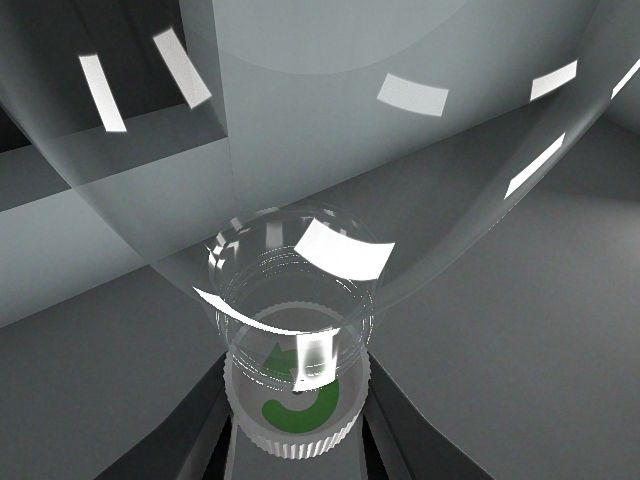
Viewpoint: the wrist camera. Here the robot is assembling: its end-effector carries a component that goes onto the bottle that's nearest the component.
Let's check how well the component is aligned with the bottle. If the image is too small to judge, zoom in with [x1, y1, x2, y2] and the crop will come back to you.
[240, 220, 490, 470]
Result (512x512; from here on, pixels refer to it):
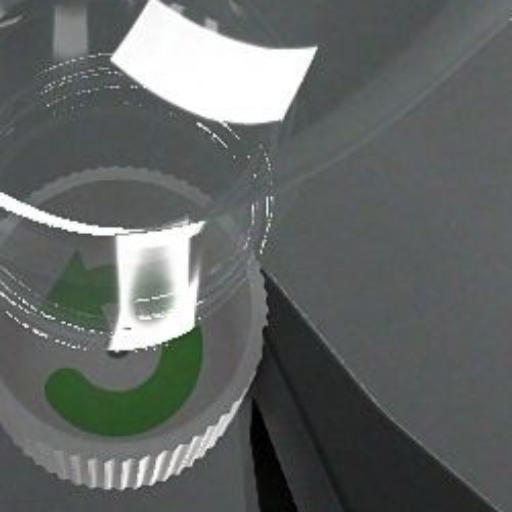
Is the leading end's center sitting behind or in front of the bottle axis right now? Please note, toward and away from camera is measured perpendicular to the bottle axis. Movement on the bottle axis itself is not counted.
In front
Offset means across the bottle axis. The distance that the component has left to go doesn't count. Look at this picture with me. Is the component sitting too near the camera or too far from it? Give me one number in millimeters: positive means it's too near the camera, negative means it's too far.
+3 mm
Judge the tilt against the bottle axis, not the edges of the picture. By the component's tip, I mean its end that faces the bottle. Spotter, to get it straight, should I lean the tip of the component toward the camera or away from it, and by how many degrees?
Away from the camera, 6°
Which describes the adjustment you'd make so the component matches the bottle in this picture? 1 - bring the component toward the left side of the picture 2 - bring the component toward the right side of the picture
1
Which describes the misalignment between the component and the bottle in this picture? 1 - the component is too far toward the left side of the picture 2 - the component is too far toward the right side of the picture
2
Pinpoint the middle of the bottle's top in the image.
(114, 215)
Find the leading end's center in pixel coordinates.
(118, 299)
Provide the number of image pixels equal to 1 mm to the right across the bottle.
10.3
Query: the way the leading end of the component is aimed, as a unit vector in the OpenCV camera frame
[0.05, -0.60, -0.80]
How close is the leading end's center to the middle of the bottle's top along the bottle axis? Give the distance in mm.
11 mm
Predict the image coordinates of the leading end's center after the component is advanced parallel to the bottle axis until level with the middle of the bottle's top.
(120, 244)
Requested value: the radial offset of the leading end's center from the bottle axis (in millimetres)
3 mm
